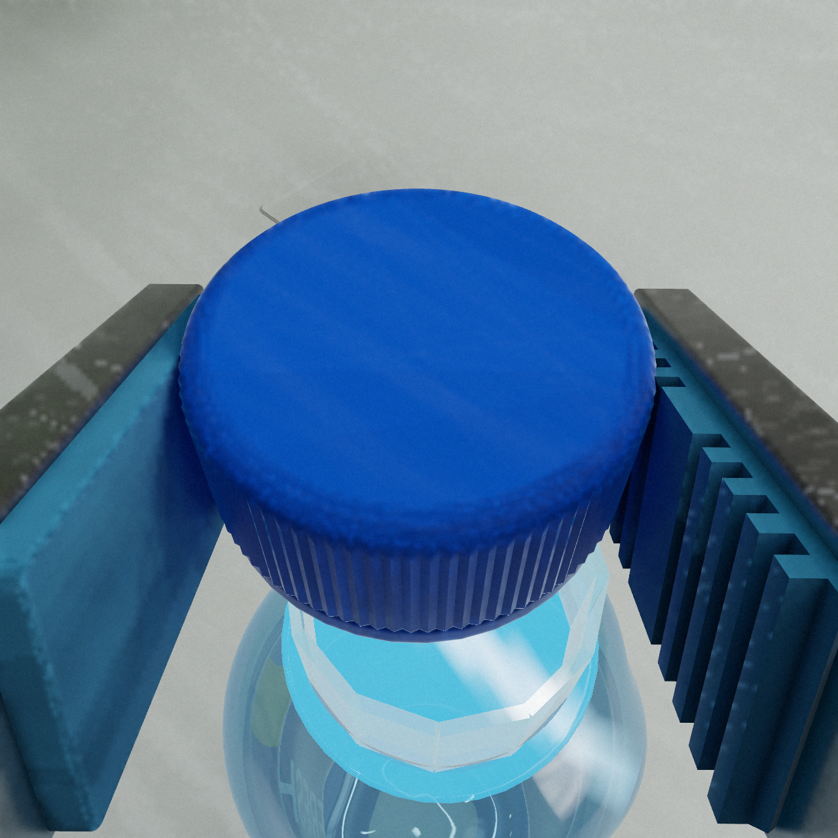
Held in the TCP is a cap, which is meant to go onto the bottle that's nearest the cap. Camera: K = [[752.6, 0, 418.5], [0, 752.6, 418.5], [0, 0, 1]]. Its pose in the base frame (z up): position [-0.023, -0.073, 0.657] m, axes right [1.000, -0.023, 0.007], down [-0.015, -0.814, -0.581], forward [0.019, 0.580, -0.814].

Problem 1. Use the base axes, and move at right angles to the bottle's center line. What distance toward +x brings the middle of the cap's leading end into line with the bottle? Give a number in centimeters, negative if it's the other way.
0.3
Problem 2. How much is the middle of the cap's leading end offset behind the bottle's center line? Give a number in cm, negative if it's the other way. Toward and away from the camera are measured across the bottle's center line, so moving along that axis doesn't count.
0.8
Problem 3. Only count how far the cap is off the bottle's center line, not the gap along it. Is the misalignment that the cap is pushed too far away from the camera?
Yes
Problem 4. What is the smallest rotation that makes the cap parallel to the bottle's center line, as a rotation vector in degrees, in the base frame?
[1, 0, 0]
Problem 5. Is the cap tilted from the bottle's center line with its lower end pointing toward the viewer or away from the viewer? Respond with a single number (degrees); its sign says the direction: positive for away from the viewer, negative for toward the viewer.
-1
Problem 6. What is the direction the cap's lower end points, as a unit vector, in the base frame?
[0.00, -0.02, -1.00]
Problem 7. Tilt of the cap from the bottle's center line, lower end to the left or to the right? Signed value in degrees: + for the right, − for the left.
0
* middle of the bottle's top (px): (445, 564)
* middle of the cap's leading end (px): (417, 460)
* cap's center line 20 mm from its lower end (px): (417, 330)
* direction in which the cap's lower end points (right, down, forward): [0.00, 0.60, 0.80]
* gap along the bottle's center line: 0.9 cm
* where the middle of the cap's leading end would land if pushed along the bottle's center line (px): (416, 500)
